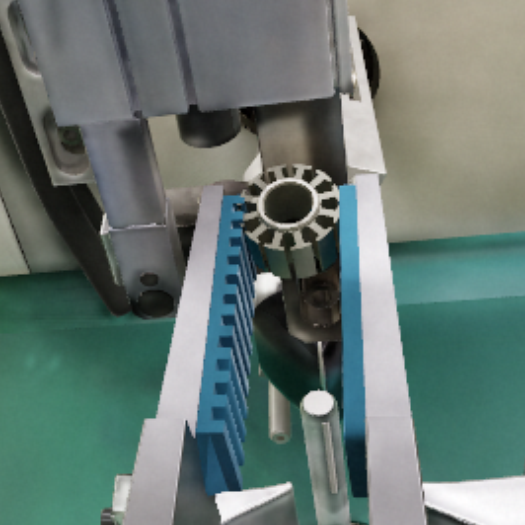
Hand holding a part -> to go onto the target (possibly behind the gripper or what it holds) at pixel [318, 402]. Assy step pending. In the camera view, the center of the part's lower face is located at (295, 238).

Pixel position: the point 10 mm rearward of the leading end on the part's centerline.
(288, 207)
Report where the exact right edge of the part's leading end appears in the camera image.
(345, 231)
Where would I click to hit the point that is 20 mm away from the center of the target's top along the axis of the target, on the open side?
(309, 334)
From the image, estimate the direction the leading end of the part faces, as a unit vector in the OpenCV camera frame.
[0.23, 0.59, 0.77]
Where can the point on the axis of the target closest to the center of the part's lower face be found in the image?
(299, 261)
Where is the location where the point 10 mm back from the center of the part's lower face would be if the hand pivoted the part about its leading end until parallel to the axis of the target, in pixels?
(289, 195)
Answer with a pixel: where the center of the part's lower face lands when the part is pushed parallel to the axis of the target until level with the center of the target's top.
(314, 378)
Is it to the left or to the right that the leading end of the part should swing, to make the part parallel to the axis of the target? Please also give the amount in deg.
Left, 3 degrees
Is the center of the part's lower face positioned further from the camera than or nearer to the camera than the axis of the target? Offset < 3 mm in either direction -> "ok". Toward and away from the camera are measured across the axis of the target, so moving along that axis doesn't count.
Further
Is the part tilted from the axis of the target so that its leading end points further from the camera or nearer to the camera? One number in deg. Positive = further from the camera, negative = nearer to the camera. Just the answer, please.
15
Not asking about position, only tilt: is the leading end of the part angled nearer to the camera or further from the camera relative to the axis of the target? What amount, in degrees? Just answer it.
Further, 15 degrees
